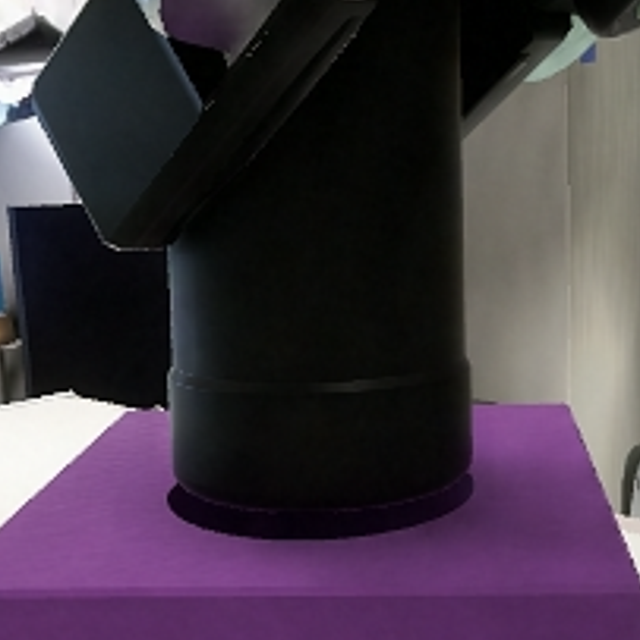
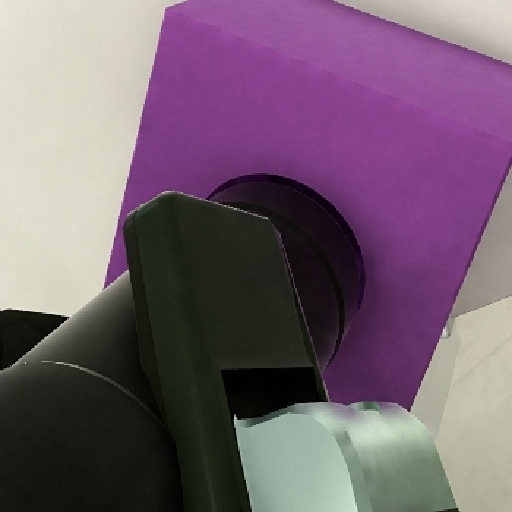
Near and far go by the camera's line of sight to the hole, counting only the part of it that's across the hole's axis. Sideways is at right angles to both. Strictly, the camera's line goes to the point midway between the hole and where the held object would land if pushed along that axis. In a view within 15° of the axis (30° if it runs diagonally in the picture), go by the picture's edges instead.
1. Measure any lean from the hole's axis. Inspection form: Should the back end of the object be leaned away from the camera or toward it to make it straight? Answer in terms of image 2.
The back end should be leaned 3° away from the camera.

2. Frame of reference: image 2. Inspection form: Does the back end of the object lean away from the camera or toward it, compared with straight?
The back end leans 3° toward the camera.

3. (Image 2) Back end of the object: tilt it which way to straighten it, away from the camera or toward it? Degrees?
Away from the camera, 3°
